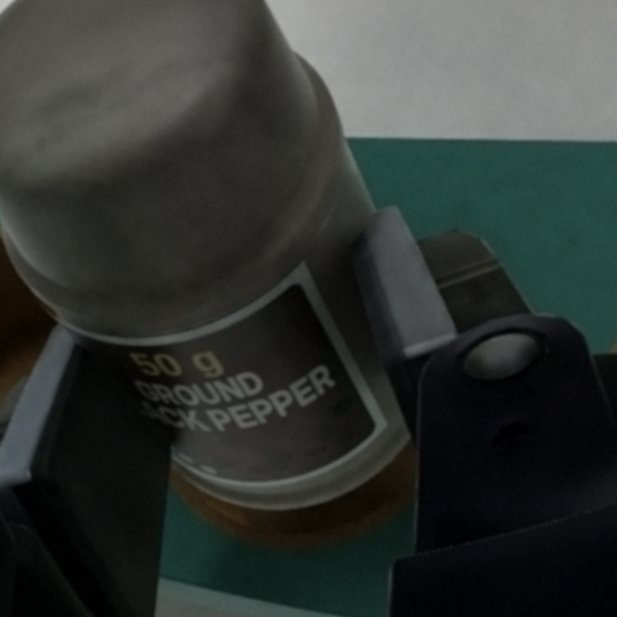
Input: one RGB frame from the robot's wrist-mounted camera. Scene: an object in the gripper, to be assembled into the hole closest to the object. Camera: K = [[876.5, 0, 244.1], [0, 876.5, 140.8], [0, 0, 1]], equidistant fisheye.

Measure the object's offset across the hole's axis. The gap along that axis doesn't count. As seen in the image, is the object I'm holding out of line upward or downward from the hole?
downward
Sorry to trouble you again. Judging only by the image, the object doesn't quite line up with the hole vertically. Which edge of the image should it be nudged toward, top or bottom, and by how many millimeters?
Top, 3 mm
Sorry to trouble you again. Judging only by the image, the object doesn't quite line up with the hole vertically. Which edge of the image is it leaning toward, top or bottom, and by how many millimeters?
Bottom, 3 mm
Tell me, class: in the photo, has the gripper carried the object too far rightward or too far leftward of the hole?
It has carried it too far rightward.
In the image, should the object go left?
Yes
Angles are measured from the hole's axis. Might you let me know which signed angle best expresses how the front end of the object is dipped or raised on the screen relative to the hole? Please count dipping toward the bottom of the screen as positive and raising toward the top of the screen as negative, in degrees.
+2°
